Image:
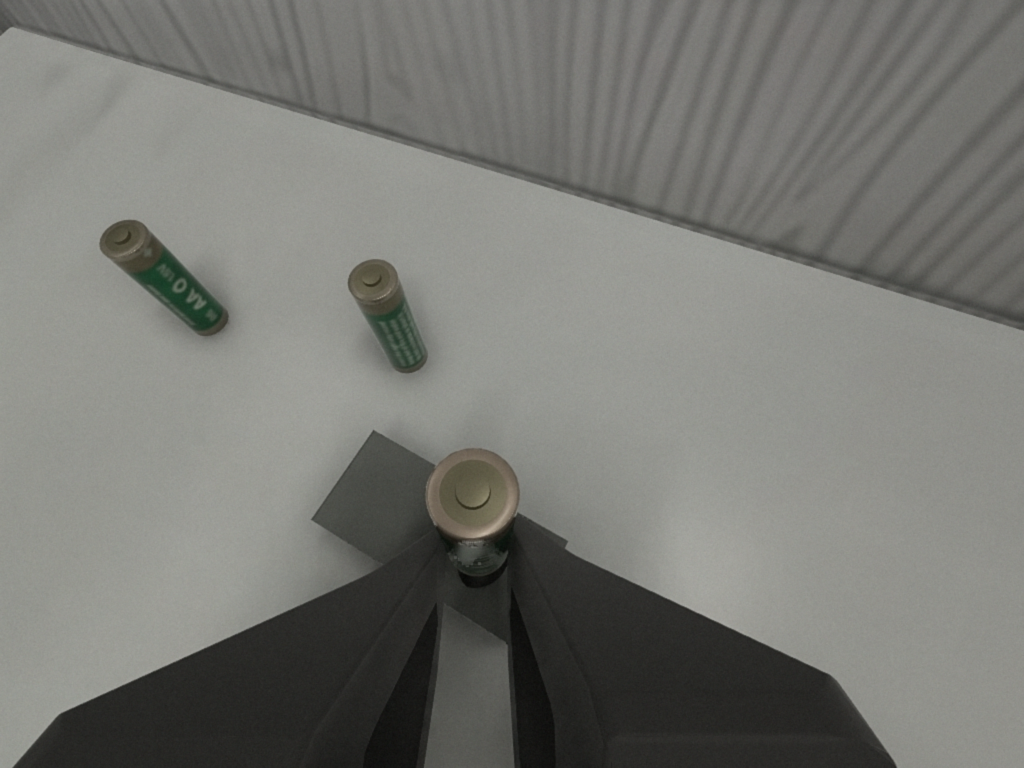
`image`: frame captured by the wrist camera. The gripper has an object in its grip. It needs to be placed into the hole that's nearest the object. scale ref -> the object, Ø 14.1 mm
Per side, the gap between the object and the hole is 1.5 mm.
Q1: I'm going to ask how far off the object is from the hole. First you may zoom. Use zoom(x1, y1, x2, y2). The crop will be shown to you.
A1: zoom(400, 480, 560, 640)
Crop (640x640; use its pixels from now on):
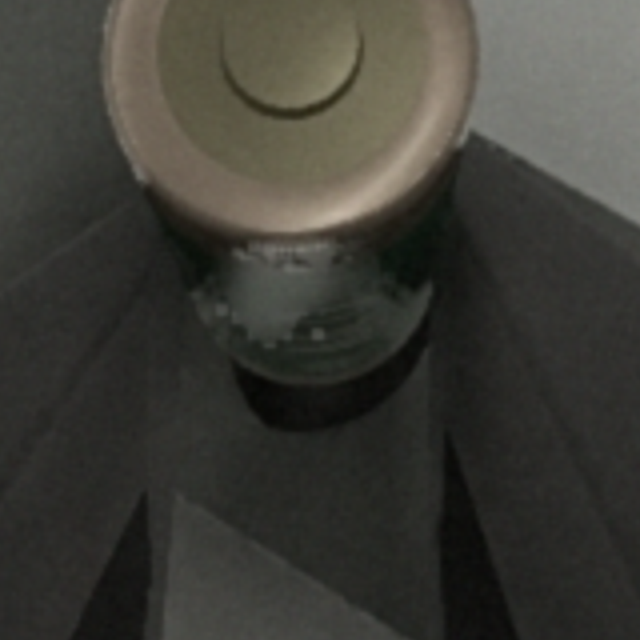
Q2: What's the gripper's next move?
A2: Tilt the object's back end 4 degrees left, pivoting on its lower end. Shift the object 2 mm left. Then guide it straight in.
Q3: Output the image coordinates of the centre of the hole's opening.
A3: (302, 285)
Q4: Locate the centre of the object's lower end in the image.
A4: (313, 257)
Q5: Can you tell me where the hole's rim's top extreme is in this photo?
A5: (306, 145)
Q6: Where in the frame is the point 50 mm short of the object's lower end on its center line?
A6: (290, 41)
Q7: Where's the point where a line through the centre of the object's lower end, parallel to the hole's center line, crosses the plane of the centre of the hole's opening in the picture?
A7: (331, 282)
